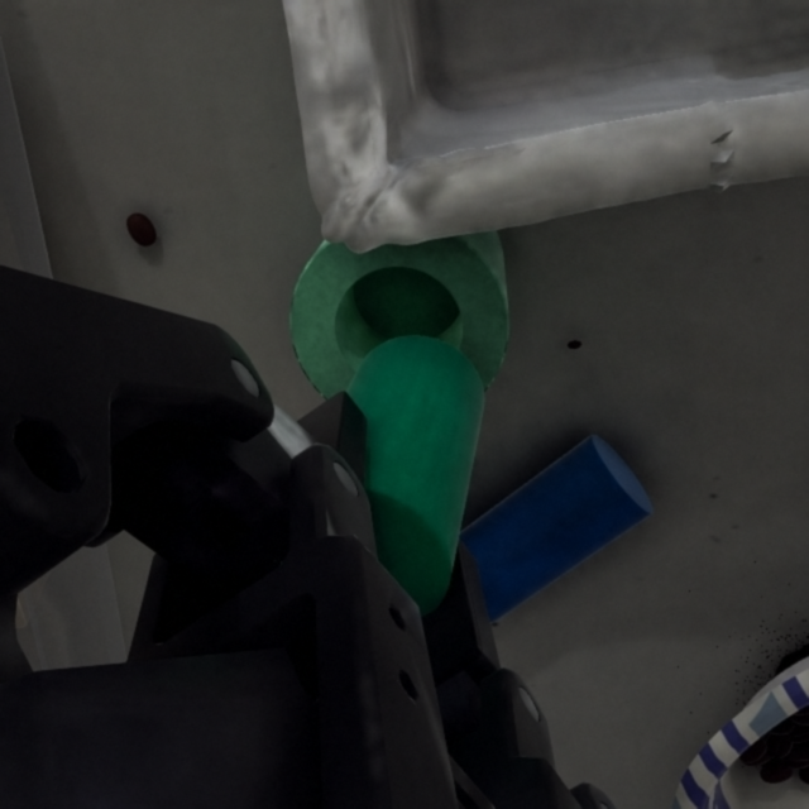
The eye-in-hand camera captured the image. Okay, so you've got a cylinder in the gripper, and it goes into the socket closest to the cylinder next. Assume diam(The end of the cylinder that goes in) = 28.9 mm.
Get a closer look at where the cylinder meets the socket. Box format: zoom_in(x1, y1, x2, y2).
zoom_in(220, 190, 660, 630)
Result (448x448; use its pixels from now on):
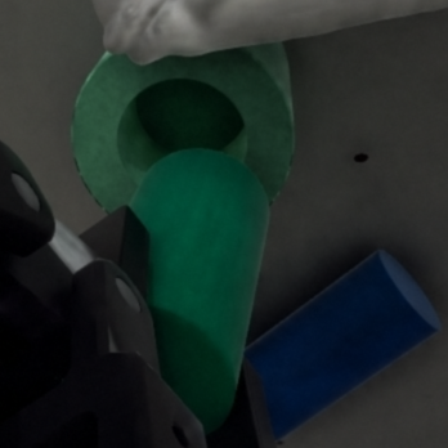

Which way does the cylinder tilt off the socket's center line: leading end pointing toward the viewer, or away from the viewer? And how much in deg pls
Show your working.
If it were straight, the cylinder would be seen about 23° from end-on
It's seen about 28° from end-on
Its rear end leans 28 - 23 = 5° away from the viewer, so its leading end points toward the viewer
Answer: toward, 5 degrees

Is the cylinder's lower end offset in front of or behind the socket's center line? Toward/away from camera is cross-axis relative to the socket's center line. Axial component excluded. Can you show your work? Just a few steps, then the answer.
Leading end at [202, 209], socket at [181, 142]
Gap along the axis ≈ 19.1 mm
Pushed straight in, it lands at [207, 178]
Its miss has a component of 29.4 px away from the viewer
Scale that way ≈ 4.08 px/mm
Offset = 29.4 / 4.08 = 7.2 mm
Answer: behind

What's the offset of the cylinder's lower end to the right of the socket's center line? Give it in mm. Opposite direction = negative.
7.6

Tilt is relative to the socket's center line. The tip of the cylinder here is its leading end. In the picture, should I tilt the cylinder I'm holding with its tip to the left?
Yes

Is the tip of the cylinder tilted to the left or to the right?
The tip is tilted to the right.

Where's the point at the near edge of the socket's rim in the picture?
[194, 79]

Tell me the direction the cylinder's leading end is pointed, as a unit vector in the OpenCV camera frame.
[0.16, -0.45, 0.88]

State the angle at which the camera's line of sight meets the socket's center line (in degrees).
19 degrees

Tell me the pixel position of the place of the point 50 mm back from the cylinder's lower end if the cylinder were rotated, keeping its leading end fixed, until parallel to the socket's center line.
[182, 328]

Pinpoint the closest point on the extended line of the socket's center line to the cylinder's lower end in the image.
[173, 171]

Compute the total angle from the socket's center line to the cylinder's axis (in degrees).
6 degrees
